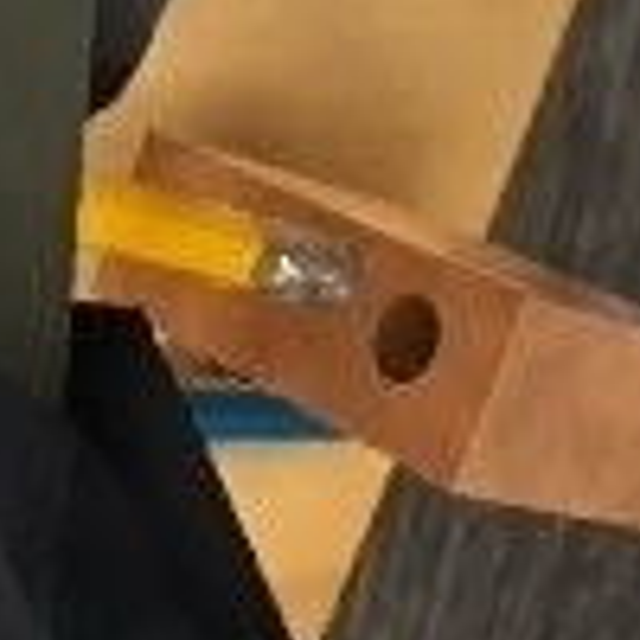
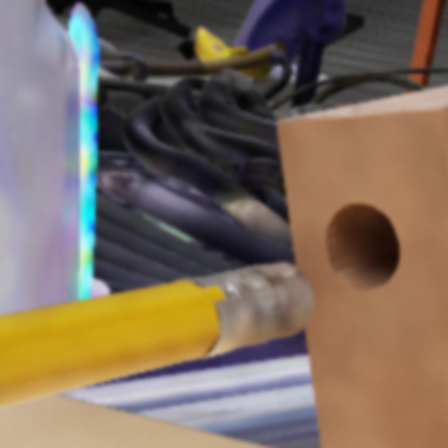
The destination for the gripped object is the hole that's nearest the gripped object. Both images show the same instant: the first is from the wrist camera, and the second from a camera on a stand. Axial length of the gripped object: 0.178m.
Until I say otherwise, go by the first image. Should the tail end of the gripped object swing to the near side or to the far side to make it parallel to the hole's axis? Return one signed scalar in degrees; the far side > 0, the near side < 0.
4
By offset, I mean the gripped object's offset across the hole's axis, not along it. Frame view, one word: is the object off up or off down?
up
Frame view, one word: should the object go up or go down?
down
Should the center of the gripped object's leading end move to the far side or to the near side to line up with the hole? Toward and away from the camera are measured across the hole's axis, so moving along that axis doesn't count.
near side
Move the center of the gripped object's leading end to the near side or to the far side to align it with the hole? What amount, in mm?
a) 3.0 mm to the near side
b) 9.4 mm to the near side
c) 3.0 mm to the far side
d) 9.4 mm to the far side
a
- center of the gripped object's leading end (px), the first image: [331, 275]
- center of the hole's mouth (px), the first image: [406, 338]
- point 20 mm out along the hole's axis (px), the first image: [269, 303]
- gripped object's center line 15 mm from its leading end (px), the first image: [233, 248]
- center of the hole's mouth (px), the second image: [361, 246]
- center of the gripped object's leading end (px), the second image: [283, 299]
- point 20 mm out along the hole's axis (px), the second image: [250, 284]
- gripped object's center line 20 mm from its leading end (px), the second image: [156, 327]
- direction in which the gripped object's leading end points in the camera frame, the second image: [0.54, -0.22, 0.82]
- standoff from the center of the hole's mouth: 10.0 mm
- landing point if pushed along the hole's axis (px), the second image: [336, 280]
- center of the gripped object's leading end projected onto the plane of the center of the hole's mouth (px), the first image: [397, 293]
